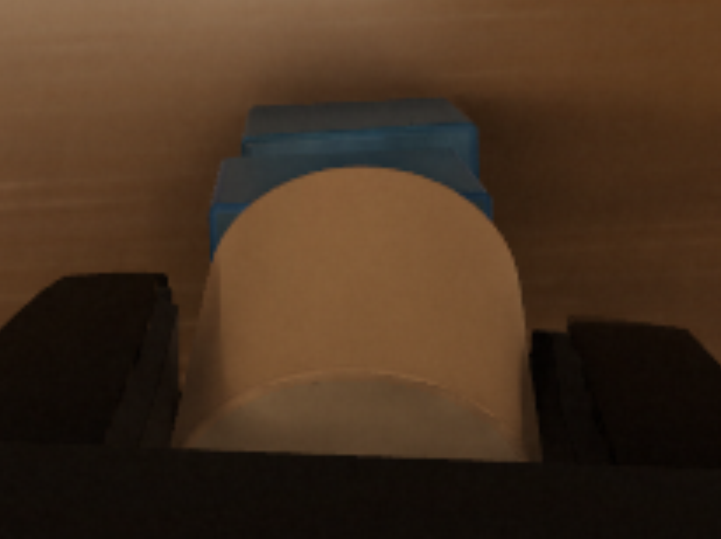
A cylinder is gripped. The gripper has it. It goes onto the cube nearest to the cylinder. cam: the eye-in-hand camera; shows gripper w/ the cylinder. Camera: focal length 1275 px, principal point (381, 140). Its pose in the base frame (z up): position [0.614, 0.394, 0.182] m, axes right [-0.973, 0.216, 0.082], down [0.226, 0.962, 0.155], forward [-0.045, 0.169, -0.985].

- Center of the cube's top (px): (354, 333)
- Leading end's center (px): (363, 299)
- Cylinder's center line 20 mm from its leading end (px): (358, 444)
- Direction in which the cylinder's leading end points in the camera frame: [0.01, -0.48, 0.88]
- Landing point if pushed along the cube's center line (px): (357, 275)
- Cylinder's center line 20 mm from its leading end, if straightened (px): (380, 369)
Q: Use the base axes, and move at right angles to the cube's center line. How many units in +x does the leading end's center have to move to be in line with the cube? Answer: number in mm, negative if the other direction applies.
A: 1.6
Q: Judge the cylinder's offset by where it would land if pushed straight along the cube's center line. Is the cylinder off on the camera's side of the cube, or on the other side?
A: the camera's side
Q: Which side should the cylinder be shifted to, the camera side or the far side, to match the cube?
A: The far side, 5.8 mm.
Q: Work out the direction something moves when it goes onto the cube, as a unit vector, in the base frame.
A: [0.00, 0.00, -1.00]
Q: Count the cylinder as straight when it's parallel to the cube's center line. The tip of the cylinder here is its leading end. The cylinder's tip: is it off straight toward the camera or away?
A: Toward, by 18.3°.
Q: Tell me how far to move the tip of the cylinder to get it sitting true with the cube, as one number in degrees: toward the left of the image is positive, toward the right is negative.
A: 8.7°
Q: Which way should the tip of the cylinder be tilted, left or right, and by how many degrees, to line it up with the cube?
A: Left, 8.7 degrees
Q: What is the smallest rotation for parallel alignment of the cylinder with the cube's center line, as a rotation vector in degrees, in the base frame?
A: [18, -9, 0]
